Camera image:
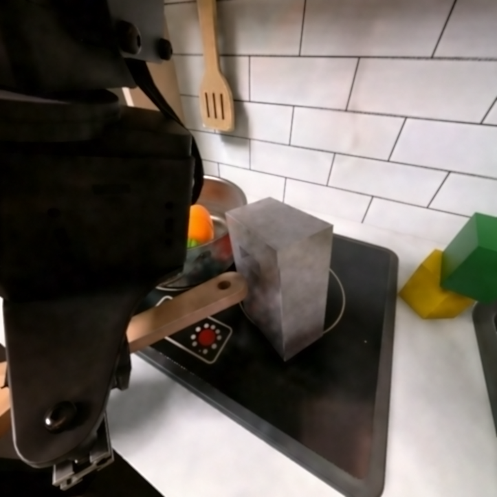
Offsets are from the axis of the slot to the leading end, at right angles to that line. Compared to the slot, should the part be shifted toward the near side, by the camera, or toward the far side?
Toward the near side, 8.2 mm.
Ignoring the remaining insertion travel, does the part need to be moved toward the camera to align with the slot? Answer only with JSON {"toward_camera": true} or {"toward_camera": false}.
{"toward_camera": true}
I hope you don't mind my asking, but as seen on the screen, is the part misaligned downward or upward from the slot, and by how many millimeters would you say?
Downward, 8.8 mm
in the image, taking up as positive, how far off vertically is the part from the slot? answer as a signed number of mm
-8.8 mm
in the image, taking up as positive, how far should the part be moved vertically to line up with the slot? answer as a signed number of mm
+8.8 mm
